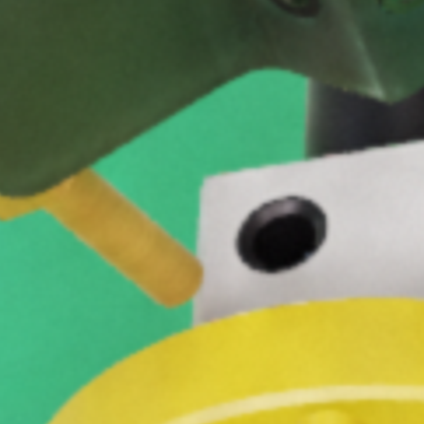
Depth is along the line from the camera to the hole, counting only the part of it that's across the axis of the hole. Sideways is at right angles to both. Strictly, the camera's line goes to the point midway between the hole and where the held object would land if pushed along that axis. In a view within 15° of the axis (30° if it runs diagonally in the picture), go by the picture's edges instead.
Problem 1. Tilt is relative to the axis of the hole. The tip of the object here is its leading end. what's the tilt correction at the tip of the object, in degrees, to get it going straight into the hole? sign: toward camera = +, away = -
+3°
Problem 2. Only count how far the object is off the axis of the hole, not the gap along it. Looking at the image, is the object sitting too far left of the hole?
Yes
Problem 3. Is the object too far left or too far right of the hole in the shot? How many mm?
Left, 9 mm
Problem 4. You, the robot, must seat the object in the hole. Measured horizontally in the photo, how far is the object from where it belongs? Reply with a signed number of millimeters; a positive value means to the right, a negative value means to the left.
-9 mm
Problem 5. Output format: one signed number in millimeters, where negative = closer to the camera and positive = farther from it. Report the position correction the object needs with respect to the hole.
1
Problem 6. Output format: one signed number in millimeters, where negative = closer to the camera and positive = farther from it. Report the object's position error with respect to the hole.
-1
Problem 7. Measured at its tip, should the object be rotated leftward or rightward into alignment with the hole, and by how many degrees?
Leftward, 15°
